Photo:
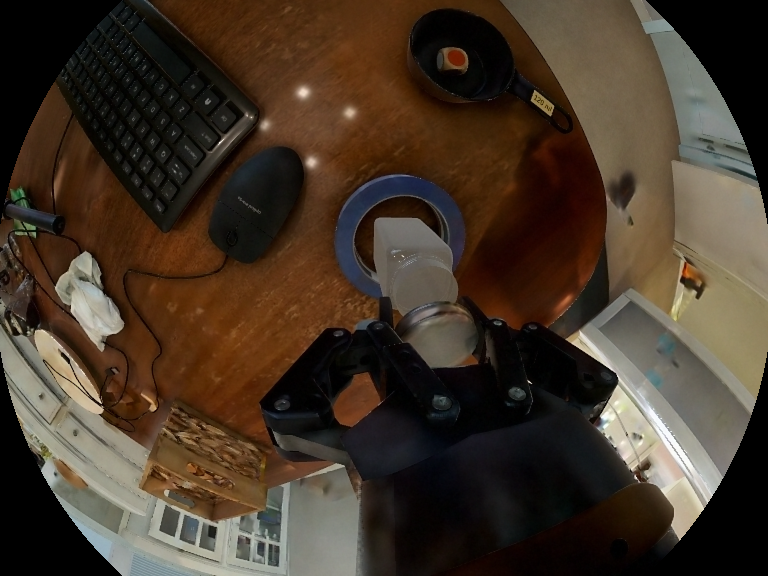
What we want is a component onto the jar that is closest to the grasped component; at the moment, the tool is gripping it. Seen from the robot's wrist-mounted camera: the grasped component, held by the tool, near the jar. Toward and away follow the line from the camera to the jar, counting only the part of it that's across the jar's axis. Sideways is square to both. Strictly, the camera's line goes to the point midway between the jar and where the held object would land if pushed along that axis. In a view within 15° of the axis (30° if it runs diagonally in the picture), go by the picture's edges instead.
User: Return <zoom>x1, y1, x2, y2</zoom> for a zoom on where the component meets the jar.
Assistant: <zoom>320, 240, 500, 420</zoom>
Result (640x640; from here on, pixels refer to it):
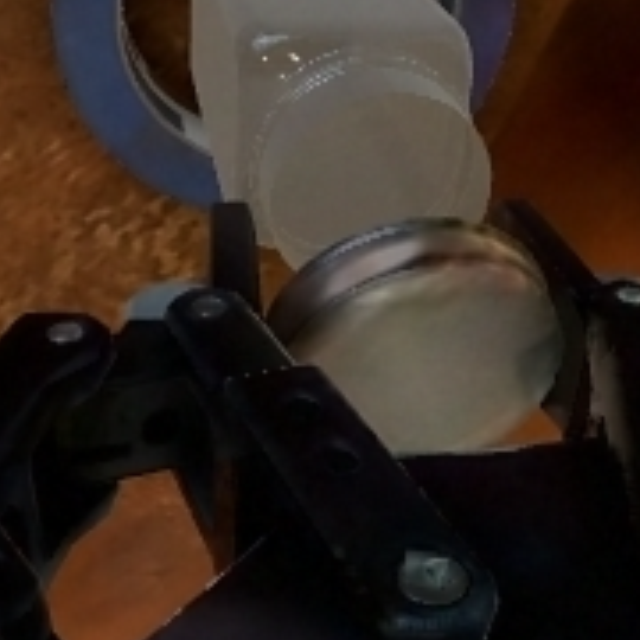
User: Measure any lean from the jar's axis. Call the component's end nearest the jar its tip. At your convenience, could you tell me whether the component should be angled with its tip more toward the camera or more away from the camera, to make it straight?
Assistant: Away
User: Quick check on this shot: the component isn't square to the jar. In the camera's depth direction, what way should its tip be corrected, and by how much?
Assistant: Away from the camera, 4°
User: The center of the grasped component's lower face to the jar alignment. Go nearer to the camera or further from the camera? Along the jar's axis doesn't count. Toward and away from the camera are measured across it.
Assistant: nearer
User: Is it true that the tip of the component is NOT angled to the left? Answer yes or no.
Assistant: yes
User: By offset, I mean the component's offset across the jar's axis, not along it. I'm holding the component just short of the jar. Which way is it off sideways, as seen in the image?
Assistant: Left.
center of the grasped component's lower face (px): x=405, y=333
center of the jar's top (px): x=383, y=200
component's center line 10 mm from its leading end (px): x=419, y=381
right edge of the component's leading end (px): x=543, y=275
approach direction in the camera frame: [-0.12, -0.46, 0.88]
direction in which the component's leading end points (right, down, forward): [-0.07, -0.56, 0.83]
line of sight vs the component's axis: 46°
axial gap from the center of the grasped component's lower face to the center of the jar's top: 14 mm
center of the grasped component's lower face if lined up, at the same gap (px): x=409, y=249
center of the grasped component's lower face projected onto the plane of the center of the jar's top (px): x=381, y=281
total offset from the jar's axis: 15 mm
